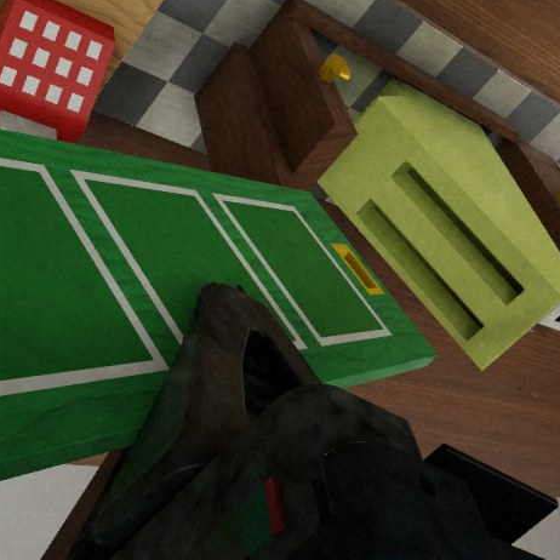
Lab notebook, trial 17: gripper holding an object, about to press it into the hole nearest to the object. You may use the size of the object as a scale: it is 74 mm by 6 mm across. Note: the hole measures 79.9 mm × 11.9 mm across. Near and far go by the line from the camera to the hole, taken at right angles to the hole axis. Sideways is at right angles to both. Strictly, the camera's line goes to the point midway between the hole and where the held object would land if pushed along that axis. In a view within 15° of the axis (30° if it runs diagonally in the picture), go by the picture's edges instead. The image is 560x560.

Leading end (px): (364, 274)
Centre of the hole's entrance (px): (455, 231)
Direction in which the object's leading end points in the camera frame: [0.41, 0.13, 0.90]
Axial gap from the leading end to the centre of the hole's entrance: 97 mm
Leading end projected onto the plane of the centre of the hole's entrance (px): (458, 228)
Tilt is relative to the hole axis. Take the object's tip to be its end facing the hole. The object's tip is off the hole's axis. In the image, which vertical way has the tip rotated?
Down
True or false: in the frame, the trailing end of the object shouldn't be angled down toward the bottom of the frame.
False
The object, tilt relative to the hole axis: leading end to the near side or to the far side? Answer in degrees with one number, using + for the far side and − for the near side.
+6
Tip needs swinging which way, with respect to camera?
Toward the camera.
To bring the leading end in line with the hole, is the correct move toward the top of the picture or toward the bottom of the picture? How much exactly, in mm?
1 mm down
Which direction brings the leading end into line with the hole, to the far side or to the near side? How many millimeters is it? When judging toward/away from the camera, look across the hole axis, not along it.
2 mm to the far side
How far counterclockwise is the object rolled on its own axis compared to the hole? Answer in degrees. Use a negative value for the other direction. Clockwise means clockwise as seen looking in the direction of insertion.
+1
